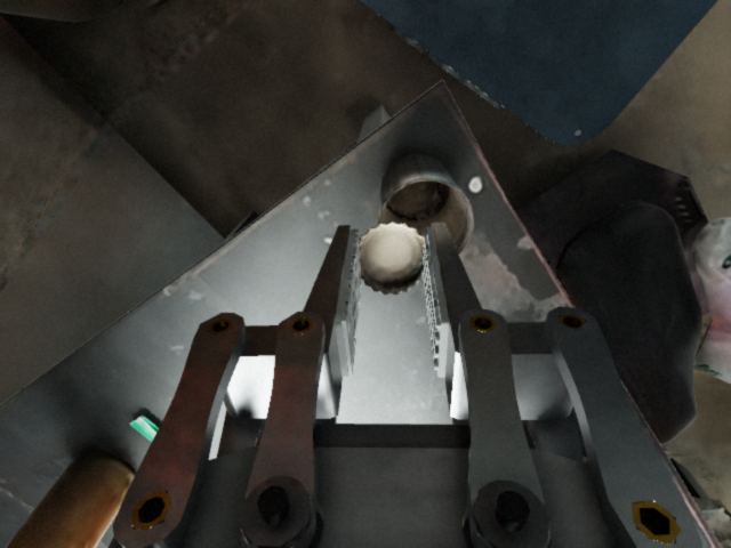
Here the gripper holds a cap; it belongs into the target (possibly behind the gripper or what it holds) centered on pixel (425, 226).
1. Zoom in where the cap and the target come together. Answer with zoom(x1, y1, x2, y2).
zoom(290, 80, 590, 380)
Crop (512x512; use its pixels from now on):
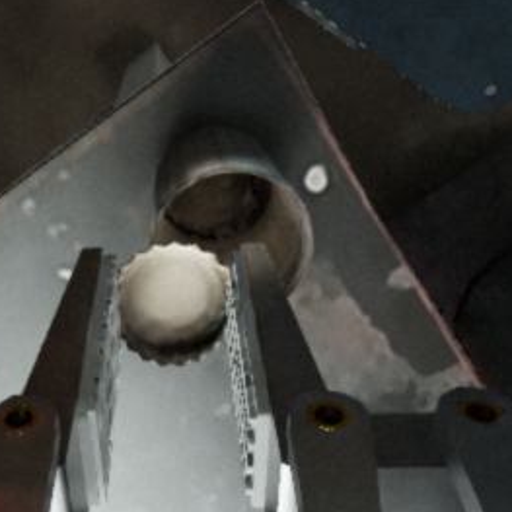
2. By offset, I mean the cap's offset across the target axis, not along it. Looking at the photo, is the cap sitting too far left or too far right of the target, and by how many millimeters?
Too far left, 14.4 mm
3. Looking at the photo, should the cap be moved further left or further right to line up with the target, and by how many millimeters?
Further right, 14.4 mm
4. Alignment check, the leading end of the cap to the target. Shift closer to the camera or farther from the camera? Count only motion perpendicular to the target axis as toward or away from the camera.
closer
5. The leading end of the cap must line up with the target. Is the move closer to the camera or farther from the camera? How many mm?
6.2 mm closer
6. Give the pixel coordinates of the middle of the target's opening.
(230, 249)
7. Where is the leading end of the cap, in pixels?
(173, 297)
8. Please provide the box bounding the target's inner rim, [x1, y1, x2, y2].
[151, 170, 311, 320]
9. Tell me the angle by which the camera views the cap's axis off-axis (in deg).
20.6
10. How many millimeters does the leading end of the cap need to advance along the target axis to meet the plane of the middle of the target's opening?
7.9 mm
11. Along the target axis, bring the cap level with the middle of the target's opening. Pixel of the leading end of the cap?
(172, 283)
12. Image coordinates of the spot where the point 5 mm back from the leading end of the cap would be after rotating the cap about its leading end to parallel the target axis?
(173, 306)
